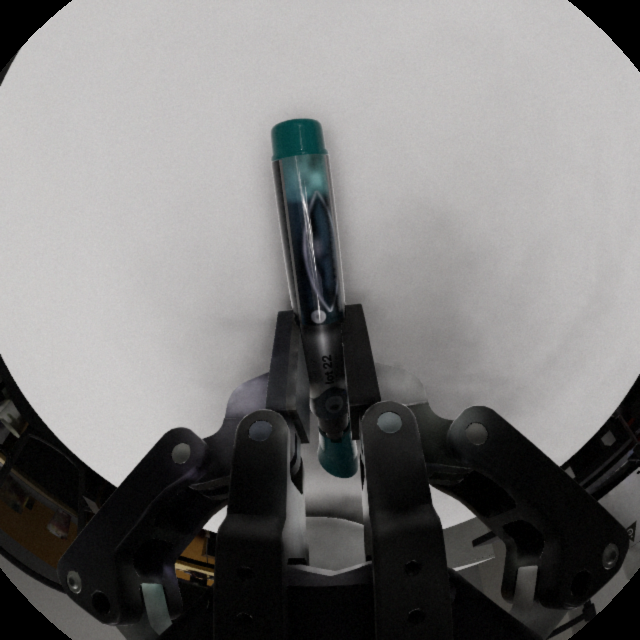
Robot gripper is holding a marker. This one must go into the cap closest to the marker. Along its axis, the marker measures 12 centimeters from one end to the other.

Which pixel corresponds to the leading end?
(337, 441)
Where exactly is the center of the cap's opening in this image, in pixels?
(335, 425)
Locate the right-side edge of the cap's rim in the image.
(349, 422)
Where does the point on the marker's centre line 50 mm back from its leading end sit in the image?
(326, 349)
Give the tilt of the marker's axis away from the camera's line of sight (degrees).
37 degrees
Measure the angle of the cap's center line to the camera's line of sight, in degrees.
38 degrees
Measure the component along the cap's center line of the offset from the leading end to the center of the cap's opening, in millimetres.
0.8 mm
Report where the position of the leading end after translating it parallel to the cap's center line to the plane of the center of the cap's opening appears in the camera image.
(337, 441)
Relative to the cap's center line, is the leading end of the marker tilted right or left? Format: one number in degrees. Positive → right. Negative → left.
-1
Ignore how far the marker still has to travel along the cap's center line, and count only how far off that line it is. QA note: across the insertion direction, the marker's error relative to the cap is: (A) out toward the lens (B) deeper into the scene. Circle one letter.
A
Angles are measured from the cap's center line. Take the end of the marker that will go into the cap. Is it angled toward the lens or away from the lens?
Toward the lens
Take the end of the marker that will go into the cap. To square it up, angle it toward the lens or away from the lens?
Away from the lens
